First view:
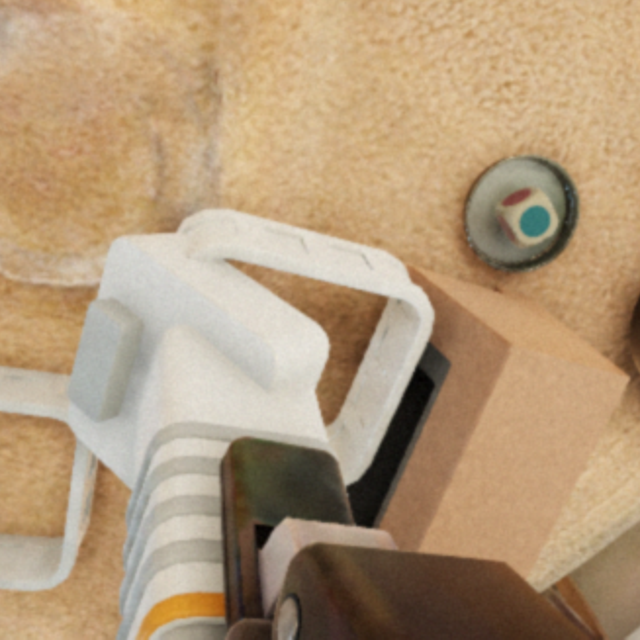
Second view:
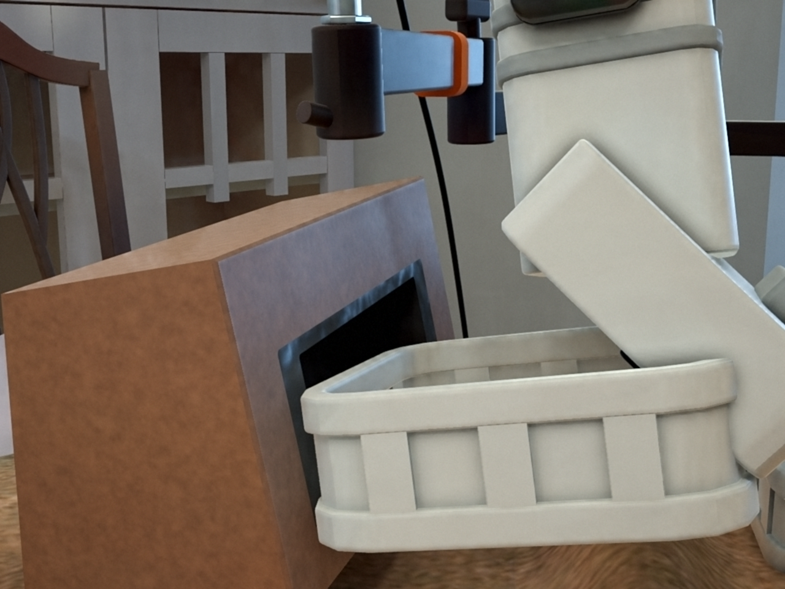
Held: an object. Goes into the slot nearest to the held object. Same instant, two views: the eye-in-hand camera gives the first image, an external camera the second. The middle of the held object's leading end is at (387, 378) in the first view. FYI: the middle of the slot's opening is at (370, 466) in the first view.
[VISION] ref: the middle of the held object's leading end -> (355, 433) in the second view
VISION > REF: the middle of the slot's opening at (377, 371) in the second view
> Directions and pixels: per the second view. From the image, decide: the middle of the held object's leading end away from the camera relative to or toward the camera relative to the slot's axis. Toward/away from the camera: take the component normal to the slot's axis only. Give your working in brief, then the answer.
The second view: leading end at (355, 433), slot at (377, 371)
The first view: leading end at (387, 378), slot at (370, 466)
Let g be the gap along the axis, d the offset away from the second view's camera, and s the offset downward in the second view
s ≈ 12.8 mm
In the second view it looks -5.9 mm out along the axis: 0.93 g + 0.36 d - 0.01 s = -5.9
In the first view it looks -28.2 mm across the axis (down is positive): 0.7 d - 0.72 s = -28.2
Solving: g = 4.3 mm, d = -27.1 mm
Answer: Toward
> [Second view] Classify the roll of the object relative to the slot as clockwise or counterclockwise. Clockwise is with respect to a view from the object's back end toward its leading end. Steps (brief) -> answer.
Across its leading end, its midline runs from (347, 368) to (363, 498)
Matched to the slot, that would run from (344, 370) to (366, 495)
So it's rolled about 7° clockwise
Answer: Clockwise
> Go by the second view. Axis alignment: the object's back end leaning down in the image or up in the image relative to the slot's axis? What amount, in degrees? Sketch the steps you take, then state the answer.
Leading end at (355, 433)
50 mm back along its center line: (602, 415)
If it were straight, that would be at (599, 409)
The difference has a component of 7.0 px down in the image
At about 5.32 px/mm, that's 7.0 / 5.32 = 1.3 mm
Its back end leans asin(1.3 / 50) = 1° that way, so its leading end points up in the image
Answer: Down, 1 degree
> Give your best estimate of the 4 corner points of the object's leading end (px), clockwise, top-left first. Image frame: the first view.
(409, 279), (439, 318), (364, 479), (344, 427)
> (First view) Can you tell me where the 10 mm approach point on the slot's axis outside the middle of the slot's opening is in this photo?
(344, 462)
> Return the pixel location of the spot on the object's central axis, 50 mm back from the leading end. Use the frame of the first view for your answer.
(238, 351)
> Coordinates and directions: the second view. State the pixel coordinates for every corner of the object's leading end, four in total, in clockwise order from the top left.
(292, 394), (388, 348), (403, 463), (312, 543)
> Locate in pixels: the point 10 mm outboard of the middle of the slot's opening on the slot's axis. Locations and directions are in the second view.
(418, 366)
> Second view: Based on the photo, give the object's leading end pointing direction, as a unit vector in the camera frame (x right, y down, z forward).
[-0.95, 0.11, 0.28]
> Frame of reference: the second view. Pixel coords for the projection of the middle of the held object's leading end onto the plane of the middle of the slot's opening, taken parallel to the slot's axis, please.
(336, 435)
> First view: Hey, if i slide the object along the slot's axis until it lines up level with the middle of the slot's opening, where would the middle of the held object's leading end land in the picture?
(398, 381)
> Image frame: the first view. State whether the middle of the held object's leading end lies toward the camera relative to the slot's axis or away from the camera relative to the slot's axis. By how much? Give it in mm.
Toward, 8.4 mm
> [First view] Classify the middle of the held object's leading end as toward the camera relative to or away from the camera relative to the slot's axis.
Toward
